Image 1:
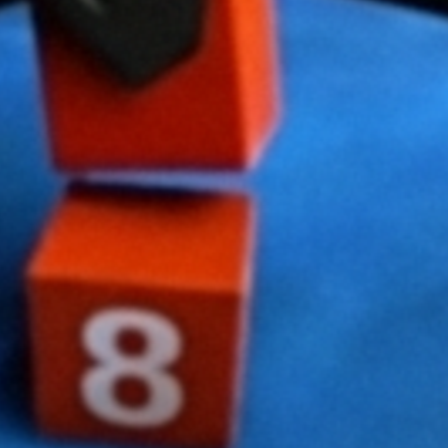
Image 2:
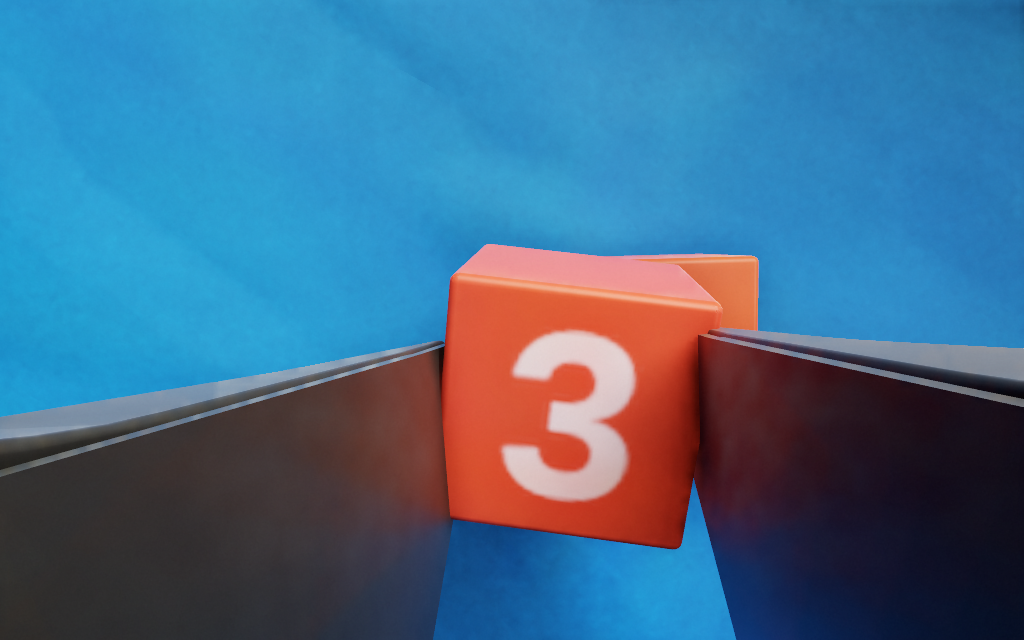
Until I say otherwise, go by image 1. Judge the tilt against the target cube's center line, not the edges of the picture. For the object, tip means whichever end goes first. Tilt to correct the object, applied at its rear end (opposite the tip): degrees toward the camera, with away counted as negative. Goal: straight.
8°
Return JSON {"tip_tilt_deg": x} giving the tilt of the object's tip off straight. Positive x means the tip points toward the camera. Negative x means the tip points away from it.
{"tip_tilt_deg": 8}
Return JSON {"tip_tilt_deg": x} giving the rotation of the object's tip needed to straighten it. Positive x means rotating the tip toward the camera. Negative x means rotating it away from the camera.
{"tip_tilt_deg": -8}
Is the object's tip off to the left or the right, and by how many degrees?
The right, 5°
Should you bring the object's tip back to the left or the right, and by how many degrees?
The left, 5°
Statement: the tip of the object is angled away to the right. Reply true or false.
true
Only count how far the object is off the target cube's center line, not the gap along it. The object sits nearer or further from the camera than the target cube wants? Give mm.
Further, 17 mm.
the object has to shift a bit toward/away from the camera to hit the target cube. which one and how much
toward, 17 mm
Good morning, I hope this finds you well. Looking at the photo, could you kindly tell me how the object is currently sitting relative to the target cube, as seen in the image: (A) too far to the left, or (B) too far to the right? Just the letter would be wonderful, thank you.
B
